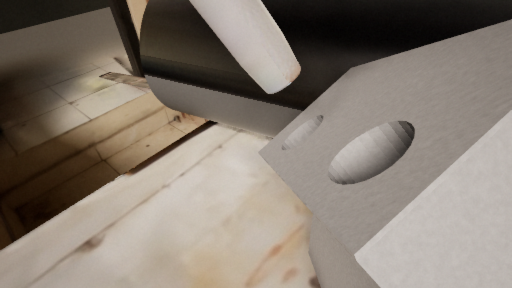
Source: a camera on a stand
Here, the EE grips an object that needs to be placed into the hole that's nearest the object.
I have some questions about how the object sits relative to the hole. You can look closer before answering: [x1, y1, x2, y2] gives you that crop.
[210, 0, 410, 200]
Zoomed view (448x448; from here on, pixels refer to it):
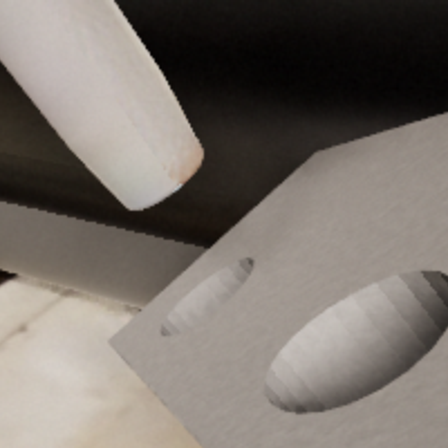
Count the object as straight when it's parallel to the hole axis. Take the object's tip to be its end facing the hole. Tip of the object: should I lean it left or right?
Right.
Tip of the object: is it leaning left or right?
Left.
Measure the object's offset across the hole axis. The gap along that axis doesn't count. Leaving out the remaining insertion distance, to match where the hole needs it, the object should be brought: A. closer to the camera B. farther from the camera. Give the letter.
B
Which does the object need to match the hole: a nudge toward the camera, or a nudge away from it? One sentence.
It needs a nudge away from the camera.
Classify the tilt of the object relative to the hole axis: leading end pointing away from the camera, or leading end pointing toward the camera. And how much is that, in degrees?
away, 11.7 degrees
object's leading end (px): (166, 185)
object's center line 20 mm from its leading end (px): (73, 60)
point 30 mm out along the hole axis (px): (75, 146)
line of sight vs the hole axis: 74.9 degrees
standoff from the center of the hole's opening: 17.6 mm
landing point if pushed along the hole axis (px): (246, 281)
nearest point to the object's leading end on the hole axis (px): (130, 211)
